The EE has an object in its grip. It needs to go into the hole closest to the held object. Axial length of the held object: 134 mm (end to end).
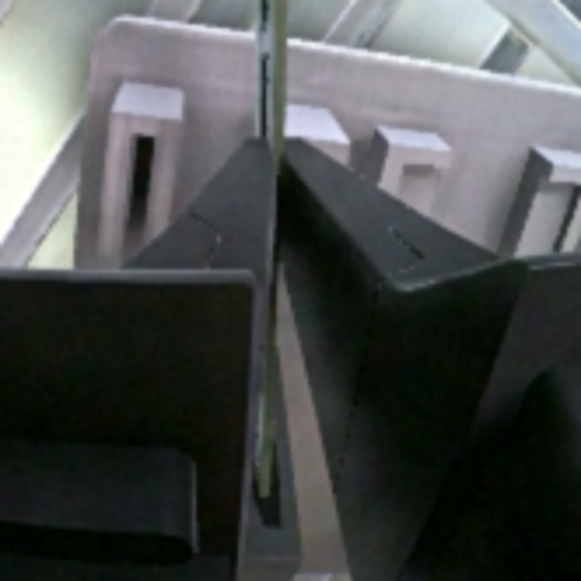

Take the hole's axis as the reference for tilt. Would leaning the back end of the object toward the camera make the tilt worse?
No

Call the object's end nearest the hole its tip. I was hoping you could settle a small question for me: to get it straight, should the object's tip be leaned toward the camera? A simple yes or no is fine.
No

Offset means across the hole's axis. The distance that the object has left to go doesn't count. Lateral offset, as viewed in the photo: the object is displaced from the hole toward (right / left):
Left

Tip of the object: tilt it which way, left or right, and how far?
10° to the left

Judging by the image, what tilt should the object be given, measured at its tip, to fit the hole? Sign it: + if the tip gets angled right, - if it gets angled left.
-10°
